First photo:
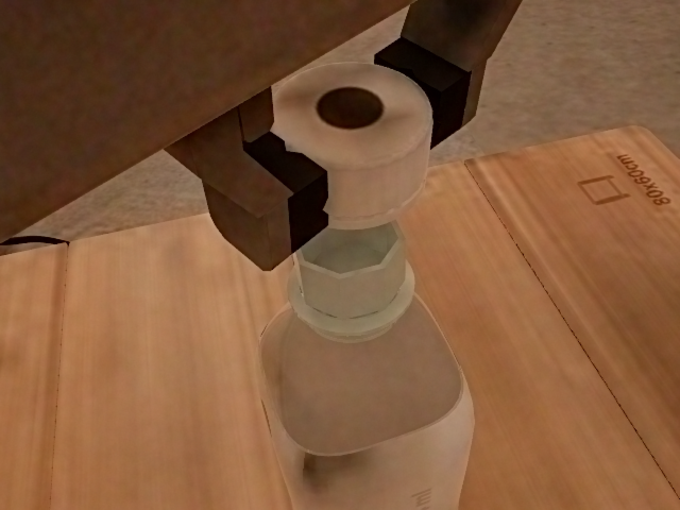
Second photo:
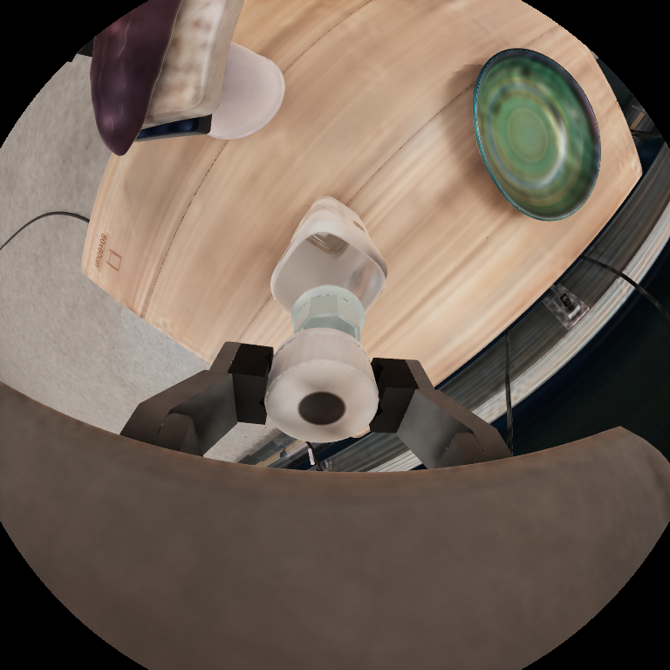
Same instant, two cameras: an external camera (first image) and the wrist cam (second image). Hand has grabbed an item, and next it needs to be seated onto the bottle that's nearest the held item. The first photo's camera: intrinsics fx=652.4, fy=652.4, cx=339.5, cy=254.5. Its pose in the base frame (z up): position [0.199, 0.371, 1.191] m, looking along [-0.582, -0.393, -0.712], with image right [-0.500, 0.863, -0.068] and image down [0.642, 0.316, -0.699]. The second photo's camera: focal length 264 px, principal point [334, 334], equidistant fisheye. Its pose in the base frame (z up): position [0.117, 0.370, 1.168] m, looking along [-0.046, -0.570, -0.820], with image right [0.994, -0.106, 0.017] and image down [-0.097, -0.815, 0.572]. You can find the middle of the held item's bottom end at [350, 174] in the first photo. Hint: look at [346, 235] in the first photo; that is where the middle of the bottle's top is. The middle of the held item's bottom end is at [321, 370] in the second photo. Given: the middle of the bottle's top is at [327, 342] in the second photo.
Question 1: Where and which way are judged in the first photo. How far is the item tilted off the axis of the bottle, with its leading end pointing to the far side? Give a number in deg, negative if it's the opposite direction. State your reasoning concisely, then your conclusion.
If it were straight, the item would be seen about 52° from end-on
It's seen about 47° from end-on
Its rear end leans 52 - 47 = 5° to the near side, so its leading end points to the far side
Final answer: +5
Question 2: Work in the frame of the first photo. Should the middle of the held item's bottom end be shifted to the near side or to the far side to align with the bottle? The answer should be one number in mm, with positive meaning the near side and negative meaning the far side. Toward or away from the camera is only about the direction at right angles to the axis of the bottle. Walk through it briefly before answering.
The first photo: leading end at [350, 174], bottle at [346, 235]
The second photo: leading end at [321, 370], bottle at [327, 342]
Let g be the gap along the axis, d the offset away from the first photo's camera, and s the offset to the right in the first photo
s ≈ 1.8 mm
In the first photo it looks 12.6 mm out along the axis: 0.72 g + 0.69 d - 0.01 s = 12.6
In the second photo it looks -2.1 mm across the axis (right is positive): -0.77 d - 0.64 s = -2.1
Solving: g = 16.3 mm, d = 1.2 mm
Final answer: +1.2
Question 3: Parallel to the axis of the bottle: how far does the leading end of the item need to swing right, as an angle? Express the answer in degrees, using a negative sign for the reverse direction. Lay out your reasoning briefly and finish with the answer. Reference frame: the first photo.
Leading end at [350, 174]
10 mm back along its center line: [350, 137]
If it were straight, that would be at [347, 135]
The difference has a component of 2.7 px right
At about 5.06 px/mm, that's 2.7 / 5.06 = 0.5 mm
Its rear end leans asin(0.5 / 10) = 3° that way, so its leading end points left
Final answer: +3
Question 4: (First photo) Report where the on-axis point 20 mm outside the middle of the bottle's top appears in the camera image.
[340, 165]
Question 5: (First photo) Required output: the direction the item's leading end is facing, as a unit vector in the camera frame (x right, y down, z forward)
[0.01, 0.64, 0.77]
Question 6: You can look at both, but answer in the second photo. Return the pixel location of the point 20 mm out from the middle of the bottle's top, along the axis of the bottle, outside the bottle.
[327, 380]
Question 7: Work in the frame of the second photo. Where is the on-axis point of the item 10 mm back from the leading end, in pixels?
[321, 391]
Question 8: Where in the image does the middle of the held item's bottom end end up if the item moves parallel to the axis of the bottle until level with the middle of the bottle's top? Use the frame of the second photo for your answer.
[322, 340]
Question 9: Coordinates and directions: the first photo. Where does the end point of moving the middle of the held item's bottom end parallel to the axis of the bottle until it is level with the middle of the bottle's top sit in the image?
[354, 231]
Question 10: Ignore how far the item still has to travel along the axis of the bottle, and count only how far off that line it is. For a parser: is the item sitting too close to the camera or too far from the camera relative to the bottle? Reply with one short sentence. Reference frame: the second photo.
It is too close to the camera.
